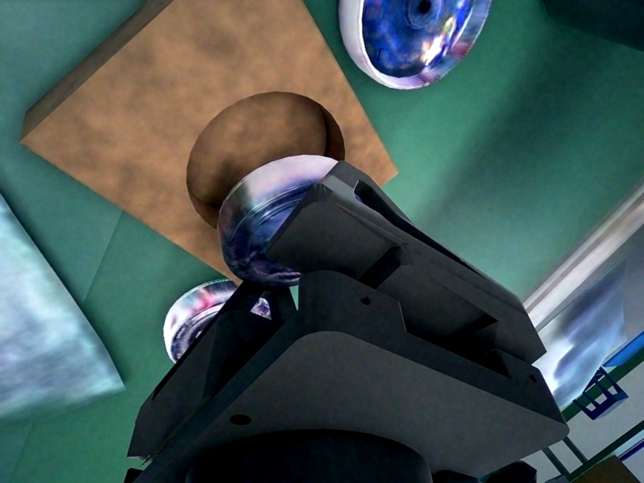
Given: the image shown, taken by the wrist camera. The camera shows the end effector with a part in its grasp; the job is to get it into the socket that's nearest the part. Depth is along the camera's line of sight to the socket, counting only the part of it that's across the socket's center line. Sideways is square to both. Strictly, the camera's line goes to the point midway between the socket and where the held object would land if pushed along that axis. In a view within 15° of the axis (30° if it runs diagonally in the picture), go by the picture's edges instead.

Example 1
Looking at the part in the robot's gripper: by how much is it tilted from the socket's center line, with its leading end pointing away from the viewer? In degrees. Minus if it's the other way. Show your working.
Leading end at (292, 213)
10 mm back along its center line: (298, 230)
If it were straight, that would be at (300, 227)
The difference has a component of 2.0 px away from the viewer
At about 1.75 px/mm, that's 2.0 / 1.75 = 1.1 mm
Its rear end leans asin(1.1 / 10) = 6° that way, so its leading end points toward the viewer
=> -6
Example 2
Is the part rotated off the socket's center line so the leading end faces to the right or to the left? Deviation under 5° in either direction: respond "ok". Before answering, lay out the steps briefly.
Leading end at (292, 213)
10 mm back along its center line: (298, 230)
If it were straight, that would be at (300, 227)
The difference has a component of 3.6 px to the left
At about 2.44 px/mm, that's 3.6 / 2.44 = 1.5 mm
Its rear end leans asin(1.5 / 10) = 9° that way, so its leading end points to the right
=> right
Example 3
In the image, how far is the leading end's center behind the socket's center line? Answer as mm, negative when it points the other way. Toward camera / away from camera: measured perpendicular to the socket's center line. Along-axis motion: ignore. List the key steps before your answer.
Leading end at (292, 213), socket at (271, 173)
Gap along the axis ≈ 8.4 mm
Pushed straight in, it lands at (285, 202)
Its miss has a component of 31.6 px away from the viewer
Scale that way ≈ 1.88 px/mm
Offset = 31.6 / 1.88 = 16.8 mm
=> 16.8
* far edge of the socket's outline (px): (303, 223)
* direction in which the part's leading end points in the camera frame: [-0.32, -0.74, 0.59]
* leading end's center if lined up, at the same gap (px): (278, 184)
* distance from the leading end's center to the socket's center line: 16.9 mm
